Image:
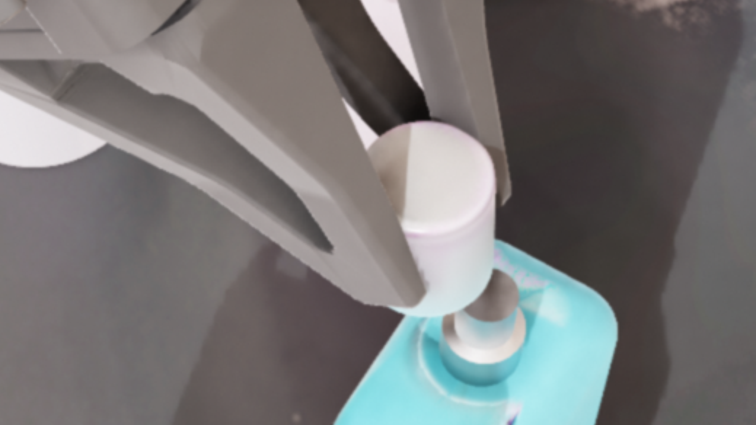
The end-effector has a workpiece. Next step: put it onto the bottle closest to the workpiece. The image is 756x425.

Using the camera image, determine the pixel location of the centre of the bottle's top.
(488, 294)
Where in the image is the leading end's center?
(426, 260)
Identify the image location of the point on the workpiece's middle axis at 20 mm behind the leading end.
(426, 190)
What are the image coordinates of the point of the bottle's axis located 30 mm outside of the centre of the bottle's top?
(501, 204)
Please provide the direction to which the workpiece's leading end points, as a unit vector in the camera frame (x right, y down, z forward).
[0.04, 0.52, 0.86]
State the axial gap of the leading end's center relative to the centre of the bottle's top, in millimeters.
9 mm
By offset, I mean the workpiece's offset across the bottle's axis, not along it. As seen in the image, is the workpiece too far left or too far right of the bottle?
Too far left
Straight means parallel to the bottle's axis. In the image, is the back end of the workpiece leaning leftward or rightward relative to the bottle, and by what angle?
Leftward, 3.4°
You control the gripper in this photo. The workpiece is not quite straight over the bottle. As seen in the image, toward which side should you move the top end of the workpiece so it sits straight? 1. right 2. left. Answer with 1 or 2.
1
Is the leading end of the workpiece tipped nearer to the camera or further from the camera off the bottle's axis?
nearer
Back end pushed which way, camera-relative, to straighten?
Toward the camera.
